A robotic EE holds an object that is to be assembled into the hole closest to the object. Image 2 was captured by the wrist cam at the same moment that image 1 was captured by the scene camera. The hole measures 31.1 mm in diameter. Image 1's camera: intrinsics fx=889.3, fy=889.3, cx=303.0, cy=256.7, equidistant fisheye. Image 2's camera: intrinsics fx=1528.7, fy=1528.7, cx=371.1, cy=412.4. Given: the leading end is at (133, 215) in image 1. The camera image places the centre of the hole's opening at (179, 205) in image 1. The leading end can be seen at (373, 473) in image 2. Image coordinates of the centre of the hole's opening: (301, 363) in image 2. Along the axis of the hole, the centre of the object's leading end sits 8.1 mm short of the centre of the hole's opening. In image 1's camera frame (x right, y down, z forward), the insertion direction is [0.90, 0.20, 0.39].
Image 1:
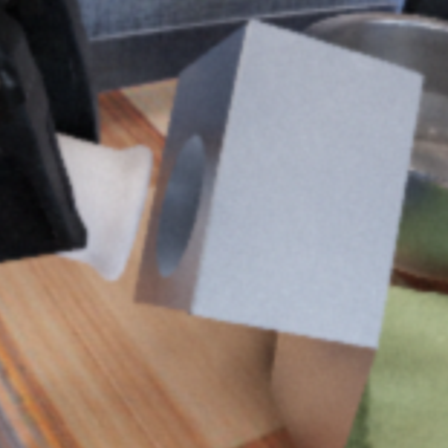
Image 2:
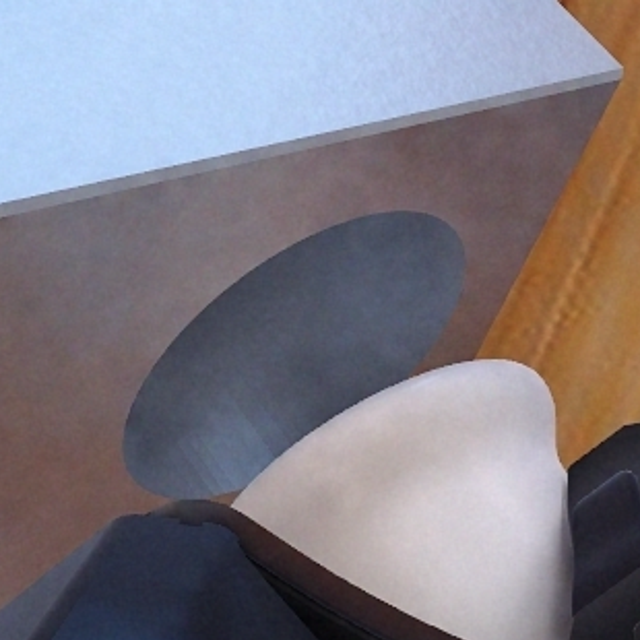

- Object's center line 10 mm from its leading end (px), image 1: (89, 203)
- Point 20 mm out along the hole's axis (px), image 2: (452, 561)
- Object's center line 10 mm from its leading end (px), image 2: (437, 578)
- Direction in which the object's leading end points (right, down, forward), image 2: [-0.49, -0.79, 0.38]
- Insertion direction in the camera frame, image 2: [-0.56, -0.72, 0.41]
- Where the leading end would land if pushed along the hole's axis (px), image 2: (316, 399)
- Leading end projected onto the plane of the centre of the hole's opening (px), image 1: (168, 222)

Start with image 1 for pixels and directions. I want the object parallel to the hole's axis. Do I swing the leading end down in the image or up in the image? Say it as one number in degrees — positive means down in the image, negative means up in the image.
-3

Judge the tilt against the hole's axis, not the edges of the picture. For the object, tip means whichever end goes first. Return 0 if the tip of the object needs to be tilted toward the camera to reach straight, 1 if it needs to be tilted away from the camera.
1

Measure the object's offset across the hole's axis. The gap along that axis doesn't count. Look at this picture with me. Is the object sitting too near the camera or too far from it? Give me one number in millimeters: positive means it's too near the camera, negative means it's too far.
-5.4 mm
